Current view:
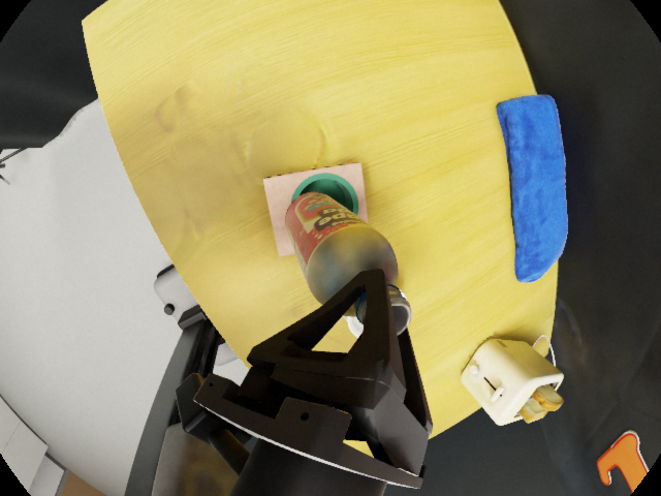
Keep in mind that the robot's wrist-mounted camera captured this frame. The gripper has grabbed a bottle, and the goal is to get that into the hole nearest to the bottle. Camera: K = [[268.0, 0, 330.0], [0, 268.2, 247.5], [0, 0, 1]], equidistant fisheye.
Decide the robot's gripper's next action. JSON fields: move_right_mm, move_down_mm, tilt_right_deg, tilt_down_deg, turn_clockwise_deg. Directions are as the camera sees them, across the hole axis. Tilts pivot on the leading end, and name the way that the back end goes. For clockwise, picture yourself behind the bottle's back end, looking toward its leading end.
{"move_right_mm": 15.6, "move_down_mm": -12.3, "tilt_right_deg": -4, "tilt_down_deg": -5, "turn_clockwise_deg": 0}
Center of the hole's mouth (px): [325, 207]
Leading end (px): [312, 219]
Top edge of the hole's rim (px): [325, 178]
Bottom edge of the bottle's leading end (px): [312, 245]
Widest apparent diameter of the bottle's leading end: 56 px
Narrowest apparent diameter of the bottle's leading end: 52 px
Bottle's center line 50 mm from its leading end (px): [323, 233]
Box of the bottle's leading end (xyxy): [285, 191, 339, 245]
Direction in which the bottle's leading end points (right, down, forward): [-0.27, -0.37, 0.89]
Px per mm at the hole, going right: 0.8

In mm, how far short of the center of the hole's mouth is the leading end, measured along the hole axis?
Hard to tell from nearly end-on: about 0 to 20 mm. A look from the side would help.
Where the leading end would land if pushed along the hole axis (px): [312, 218]
